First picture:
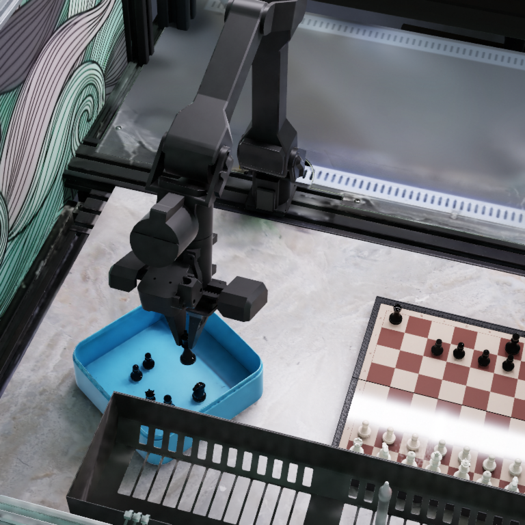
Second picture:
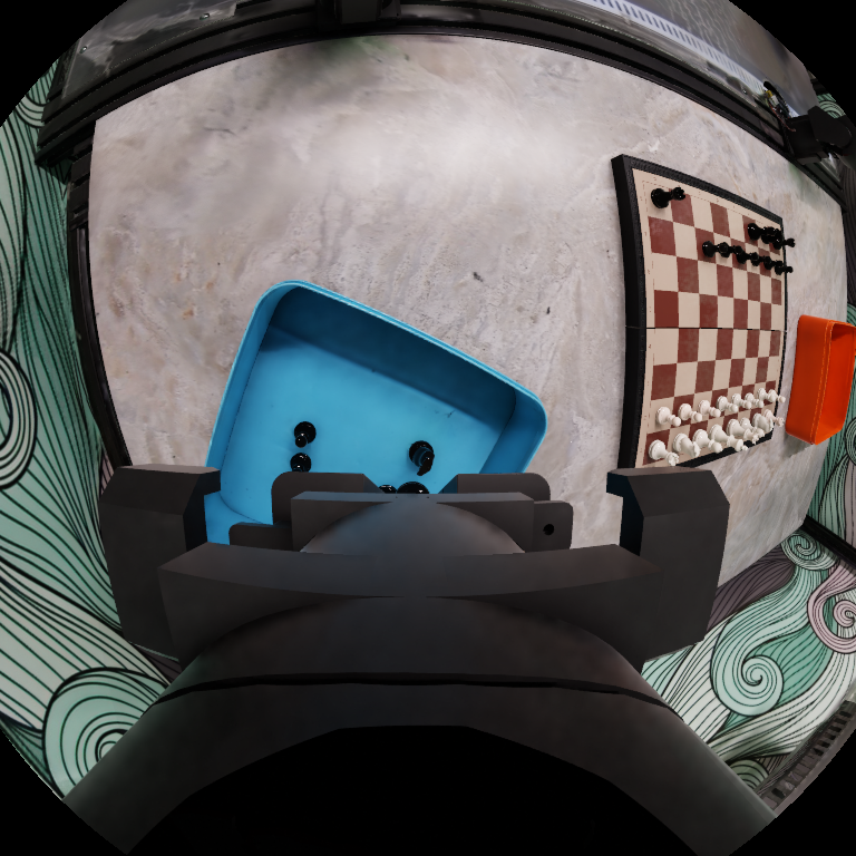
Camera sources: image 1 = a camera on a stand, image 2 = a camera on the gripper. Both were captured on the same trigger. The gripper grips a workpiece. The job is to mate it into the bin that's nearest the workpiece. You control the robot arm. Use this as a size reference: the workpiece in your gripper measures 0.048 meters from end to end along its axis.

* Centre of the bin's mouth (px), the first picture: [167, 356]
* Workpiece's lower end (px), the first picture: [188, 360]
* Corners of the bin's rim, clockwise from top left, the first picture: [67, 350], [180, 281], [268, 363], [152, 441]
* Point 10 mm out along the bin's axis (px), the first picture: [167, 351]
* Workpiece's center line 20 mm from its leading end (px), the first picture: [187, 348]
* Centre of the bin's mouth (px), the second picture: [358, 487]
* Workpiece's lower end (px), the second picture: [412, 497]
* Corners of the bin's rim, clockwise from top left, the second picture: [272, 270], [558, 410], [425, 620], [191, 545]
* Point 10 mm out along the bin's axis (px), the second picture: [357, 496]
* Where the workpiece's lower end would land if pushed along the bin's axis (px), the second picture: [410, 488]
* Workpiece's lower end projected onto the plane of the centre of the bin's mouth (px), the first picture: [188, 365]
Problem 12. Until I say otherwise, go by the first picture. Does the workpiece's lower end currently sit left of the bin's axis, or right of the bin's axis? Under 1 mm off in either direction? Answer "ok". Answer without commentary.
Right
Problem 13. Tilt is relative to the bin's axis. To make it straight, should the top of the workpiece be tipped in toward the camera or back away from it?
It should be tipped 12.1 degrees in toward the camera.
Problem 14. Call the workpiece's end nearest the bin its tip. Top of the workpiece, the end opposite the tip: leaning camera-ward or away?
Away
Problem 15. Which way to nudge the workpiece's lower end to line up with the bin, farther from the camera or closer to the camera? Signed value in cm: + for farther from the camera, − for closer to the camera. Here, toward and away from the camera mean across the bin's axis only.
1.62
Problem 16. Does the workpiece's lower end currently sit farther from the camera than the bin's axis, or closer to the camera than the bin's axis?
Closer
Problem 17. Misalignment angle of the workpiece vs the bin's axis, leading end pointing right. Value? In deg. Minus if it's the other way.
2.0
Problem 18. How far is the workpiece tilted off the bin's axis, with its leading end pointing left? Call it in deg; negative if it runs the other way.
-2.0
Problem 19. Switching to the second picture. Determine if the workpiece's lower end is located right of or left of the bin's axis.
Right
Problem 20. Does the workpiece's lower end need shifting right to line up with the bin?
No
